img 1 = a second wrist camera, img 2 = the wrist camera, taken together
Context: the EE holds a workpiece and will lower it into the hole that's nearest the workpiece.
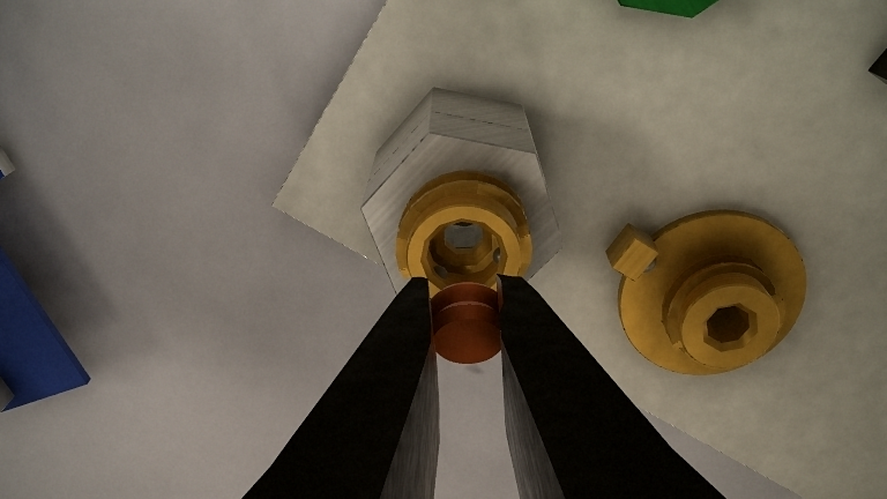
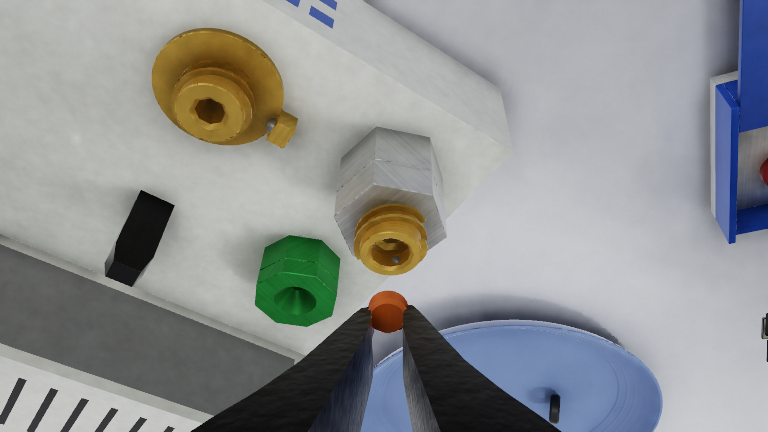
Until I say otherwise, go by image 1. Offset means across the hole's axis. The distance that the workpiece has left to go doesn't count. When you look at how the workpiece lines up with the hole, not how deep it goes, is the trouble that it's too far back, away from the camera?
No
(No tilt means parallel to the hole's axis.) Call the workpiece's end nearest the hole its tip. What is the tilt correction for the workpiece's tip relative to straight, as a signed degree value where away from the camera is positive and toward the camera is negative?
+18°
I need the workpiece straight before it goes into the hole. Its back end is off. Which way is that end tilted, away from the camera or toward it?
Away from the camera.
